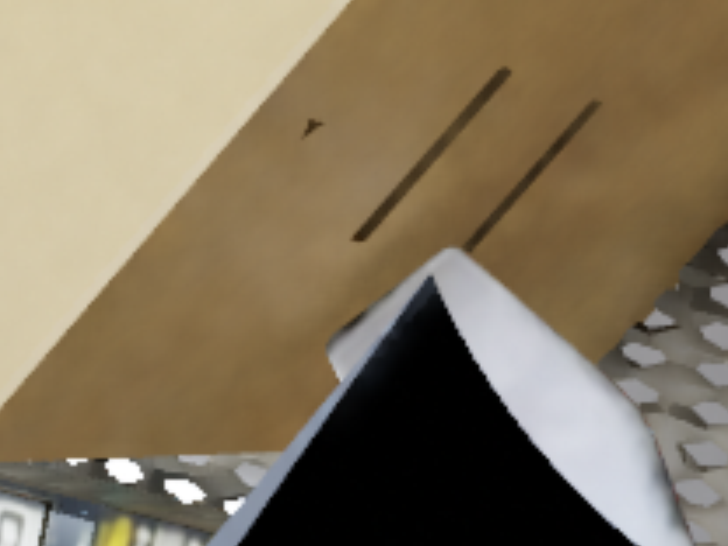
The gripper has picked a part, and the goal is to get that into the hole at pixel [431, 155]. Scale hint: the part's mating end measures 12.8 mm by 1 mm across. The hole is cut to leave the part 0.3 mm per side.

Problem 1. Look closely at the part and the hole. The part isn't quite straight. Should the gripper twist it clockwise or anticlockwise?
anticlockwise
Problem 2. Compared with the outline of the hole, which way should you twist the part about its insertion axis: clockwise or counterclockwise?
Twist it counterclockwise.
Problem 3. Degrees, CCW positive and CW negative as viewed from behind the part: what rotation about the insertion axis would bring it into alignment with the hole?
12°
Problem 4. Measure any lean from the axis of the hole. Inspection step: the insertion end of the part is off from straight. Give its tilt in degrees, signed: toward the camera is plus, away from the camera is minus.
-8°
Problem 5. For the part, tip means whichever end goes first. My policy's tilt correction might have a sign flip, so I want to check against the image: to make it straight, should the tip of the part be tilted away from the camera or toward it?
The tip should be tilted toward the camera.
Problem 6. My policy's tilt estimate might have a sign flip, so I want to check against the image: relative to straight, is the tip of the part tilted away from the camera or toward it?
The tip is tilted away from the camera.
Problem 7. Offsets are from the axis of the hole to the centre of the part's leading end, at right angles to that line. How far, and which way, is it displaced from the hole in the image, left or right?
7.2 mm left
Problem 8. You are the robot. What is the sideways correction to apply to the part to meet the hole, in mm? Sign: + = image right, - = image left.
+7.2 mm
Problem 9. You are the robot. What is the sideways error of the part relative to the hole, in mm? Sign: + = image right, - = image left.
-7.2 mm
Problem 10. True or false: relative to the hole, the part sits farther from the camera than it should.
True
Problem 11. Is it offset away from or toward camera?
Away
